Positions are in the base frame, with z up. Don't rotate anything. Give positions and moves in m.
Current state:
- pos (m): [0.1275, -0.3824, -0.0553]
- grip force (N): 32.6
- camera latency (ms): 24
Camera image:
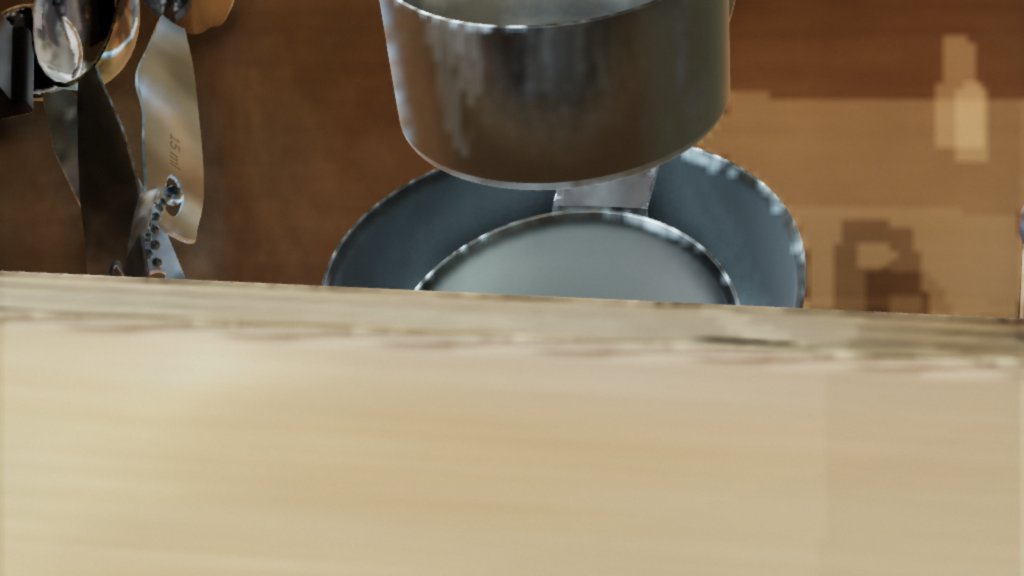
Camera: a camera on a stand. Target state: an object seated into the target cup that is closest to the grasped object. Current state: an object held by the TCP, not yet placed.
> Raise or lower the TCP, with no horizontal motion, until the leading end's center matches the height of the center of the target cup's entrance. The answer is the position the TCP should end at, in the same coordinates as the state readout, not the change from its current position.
[0.1275, -0.3824, -0.0953]
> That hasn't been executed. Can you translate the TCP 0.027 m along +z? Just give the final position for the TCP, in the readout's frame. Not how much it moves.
[0.1275, -0.3824, -0.0283]
